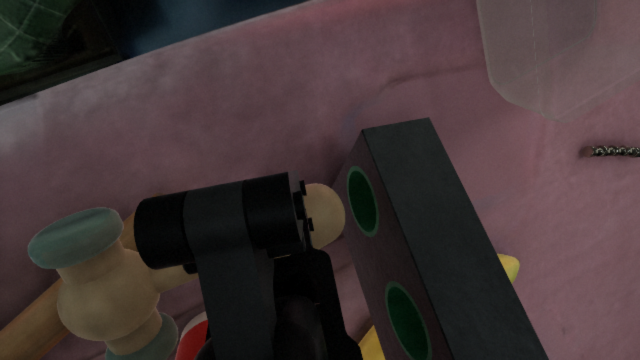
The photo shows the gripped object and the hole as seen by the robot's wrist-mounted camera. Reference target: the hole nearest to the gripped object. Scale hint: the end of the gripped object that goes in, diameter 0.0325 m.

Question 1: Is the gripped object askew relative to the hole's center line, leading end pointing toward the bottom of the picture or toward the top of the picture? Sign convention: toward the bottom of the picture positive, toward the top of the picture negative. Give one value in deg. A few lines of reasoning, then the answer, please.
Leading end at [339, 205]
50 mm back along its center line: [248, 240]
If it were straight, that would be at [244, 228]
The difference has a component of 12.8 px toward the bottom of the picture
At about 2.07 px/mm, that's 12.8 / 2.07 = 6.2 mm
Its back end leans asin(6.2 / 50) = 7° that way, so its leading end points toward the top of the picture
So: -7
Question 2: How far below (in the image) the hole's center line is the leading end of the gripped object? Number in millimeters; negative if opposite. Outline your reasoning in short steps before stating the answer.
Leading end at [339, 205], hole at [361, 201]
Gap along the axis ≈ 12.5 mm
Pushed straight in, it lands at [360, 200]
Its miss has a component of 1.3 px toward the top of the picture
Scale that way ≈ 1.86 px/mm
Offset = 1.3 / 1.86 = 0.7 mm
So: -0.7
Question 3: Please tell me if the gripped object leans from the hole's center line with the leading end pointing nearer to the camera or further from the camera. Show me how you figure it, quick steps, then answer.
If it were straight, the gripped object would be seen about 72° from end-on
It's seen about 71° from end-on
Its back end leans 72 - 71 = 1° nearer to the camera, so its leading end points further from the camera
So: further
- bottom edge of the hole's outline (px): [369, 232]
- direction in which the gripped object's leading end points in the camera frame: [0.90, -0.32, 0.31]
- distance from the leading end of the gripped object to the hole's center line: 0.7 mm
